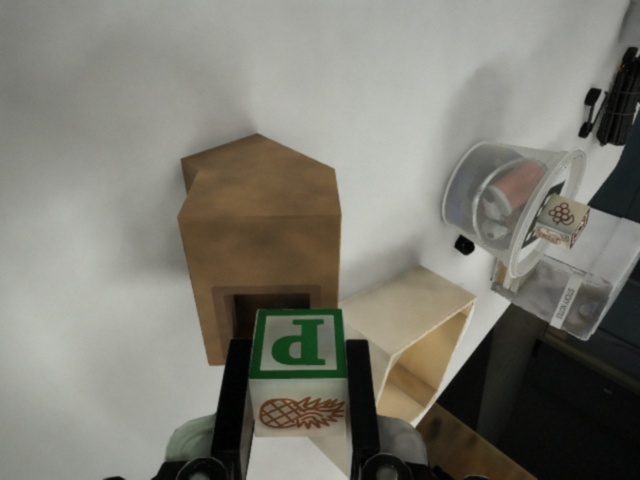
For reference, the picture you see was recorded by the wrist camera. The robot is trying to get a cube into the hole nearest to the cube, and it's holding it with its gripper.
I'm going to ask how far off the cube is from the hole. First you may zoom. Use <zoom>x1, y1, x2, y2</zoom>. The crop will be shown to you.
<zoom>140, 160, 430, 450</zoom>
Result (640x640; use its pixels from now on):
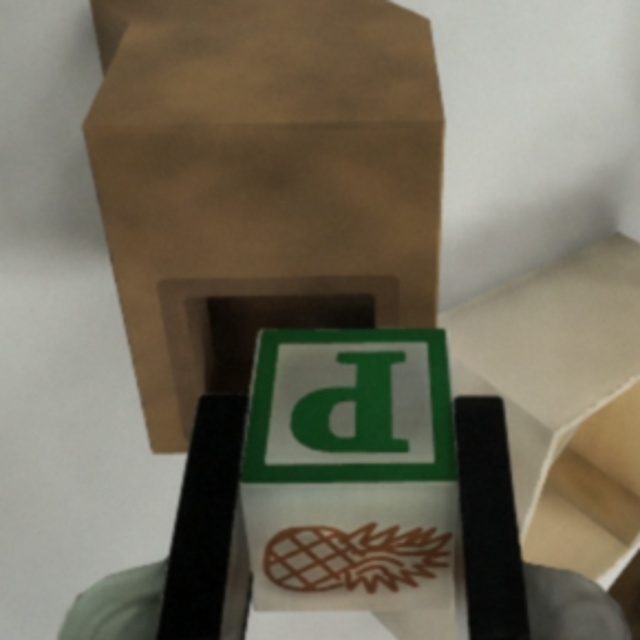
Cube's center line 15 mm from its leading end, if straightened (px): x=355, y=466
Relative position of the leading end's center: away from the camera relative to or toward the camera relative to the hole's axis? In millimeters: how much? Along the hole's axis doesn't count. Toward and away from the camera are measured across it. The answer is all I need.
11.2 mm toward
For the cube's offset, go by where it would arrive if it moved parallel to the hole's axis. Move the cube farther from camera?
Yes
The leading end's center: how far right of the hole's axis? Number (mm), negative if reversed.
+12.3
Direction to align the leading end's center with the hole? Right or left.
Left
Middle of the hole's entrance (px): x=285, y=363
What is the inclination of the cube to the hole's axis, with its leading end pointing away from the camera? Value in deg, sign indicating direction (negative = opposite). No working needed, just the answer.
0
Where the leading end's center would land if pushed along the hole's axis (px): x=355, y=320
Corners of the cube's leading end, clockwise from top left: x=257, y=326, x=449, y=324, x=443, y=450, x=271, y=452
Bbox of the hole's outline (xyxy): [182, 293, 376, 427]
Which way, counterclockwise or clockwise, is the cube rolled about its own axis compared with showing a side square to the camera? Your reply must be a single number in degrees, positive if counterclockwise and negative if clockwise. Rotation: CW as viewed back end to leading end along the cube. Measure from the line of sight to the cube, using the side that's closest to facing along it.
+2
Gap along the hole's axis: 16.8 mm
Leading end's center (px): x=355, y=391
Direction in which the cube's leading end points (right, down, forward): [-0.02, -0.57, 0.82]
